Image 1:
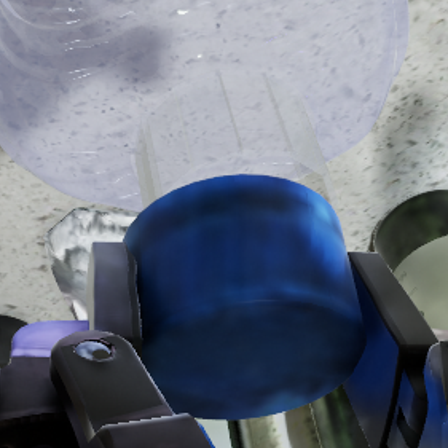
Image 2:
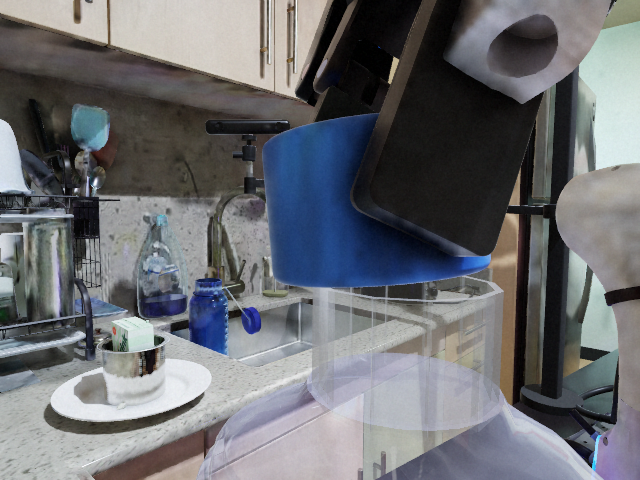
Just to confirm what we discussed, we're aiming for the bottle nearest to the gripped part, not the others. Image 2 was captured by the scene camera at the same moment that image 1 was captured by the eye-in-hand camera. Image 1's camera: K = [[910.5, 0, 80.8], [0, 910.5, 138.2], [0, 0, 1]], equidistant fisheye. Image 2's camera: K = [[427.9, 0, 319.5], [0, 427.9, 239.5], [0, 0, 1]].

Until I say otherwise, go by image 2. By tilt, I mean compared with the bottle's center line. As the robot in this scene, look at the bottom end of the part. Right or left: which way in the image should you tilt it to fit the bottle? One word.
left
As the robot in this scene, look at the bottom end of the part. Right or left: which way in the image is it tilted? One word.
right
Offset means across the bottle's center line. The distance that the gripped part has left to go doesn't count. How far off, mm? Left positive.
5 mm
